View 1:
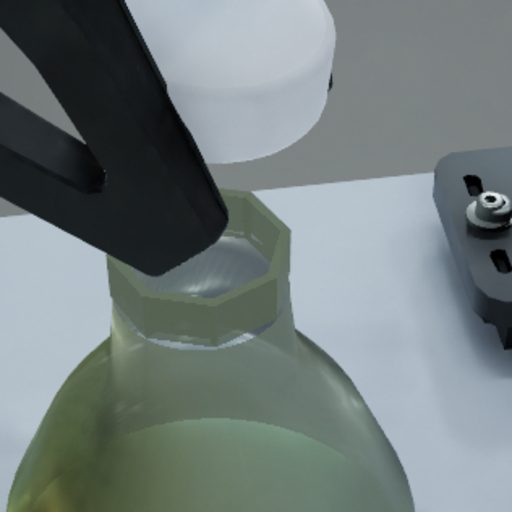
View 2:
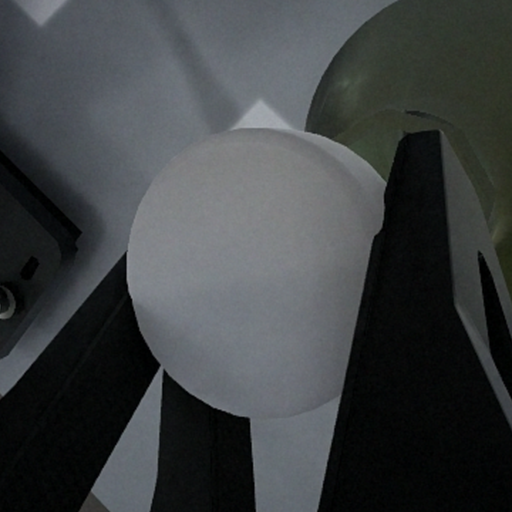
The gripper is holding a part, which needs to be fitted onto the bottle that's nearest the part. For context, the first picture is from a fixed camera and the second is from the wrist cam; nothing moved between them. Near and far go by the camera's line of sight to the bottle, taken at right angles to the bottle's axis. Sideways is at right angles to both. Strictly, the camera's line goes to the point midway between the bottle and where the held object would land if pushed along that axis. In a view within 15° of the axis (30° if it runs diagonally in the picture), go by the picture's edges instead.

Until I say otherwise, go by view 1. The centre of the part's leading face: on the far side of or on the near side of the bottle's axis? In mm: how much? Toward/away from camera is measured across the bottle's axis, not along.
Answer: Far side, 7.4 mm
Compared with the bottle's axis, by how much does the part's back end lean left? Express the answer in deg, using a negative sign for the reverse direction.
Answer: -5
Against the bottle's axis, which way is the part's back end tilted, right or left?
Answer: Right
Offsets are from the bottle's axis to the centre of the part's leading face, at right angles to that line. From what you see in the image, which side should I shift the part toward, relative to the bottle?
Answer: The left
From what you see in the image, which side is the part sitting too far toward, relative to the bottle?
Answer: The right
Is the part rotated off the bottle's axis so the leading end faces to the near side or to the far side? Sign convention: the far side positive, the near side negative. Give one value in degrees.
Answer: 3
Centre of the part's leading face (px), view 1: (207, 90)
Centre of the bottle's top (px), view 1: (199, 242)
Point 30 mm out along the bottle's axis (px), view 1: (191, 61)
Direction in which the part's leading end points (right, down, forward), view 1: [-0.03, 0.65, 0.76]
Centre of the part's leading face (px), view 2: (288, 264)
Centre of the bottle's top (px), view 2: (388, 209)
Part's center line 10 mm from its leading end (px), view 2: (252, 274)
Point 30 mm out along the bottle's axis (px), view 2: (314, 252)
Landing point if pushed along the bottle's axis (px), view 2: (340, 234)
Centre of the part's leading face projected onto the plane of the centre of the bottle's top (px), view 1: (211, 207)
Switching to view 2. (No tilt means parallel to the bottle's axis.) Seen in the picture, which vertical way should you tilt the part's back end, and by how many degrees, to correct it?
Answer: Down, 6°
